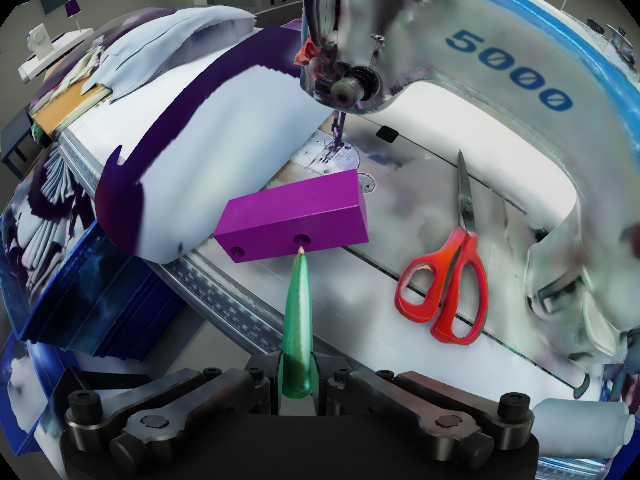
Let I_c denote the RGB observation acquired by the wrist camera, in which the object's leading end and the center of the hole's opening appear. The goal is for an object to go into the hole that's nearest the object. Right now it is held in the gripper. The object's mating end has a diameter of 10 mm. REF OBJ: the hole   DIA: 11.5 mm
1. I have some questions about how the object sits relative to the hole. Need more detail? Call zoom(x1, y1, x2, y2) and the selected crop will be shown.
zoom(250, 200, 350, 300)
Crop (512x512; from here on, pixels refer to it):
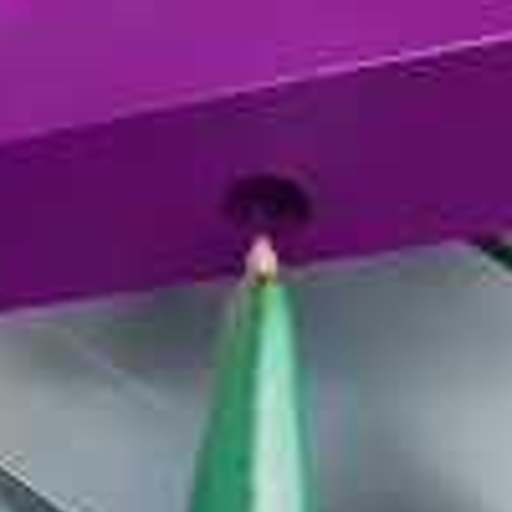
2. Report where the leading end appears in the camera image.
(262, 237)
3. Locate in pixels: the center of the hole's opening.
(266, 206)
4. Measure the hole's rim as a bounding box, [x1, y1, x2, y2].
[221, 175, 311, 236]
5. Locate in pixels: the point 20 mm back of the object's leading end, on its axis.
(256, 375)
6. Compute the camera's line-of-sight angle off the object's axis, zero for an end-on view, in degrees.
57
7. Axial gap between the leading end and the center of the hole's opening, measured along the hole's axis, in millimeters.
2.1 mm
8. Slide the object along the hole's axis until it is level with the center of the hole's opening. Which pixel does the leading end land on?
(264, 225)
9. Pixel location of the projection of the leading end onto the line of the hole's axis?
(264, 218)
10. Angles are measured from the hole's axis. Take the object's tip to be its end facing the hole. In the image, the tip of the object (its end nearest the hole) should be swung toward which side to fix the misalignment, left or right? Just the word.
right
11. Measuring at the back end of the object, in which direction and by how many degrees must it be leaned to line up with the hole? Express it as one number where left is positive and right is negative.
+5°
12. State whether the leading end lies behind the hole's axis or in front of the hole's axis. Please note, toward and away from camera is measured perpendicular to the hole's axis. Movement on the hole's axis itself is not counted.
behind
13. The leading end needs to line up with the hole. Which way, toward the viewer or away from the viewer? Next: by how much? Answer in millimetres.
3.7 mm toward
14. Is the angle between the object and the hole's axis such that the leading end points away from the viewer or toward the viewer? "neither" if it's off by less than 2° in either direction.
toward
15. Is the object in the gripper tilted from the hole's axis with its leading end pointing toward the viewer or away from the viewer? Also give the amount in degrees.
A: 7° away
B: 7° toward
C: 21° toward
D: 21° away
B
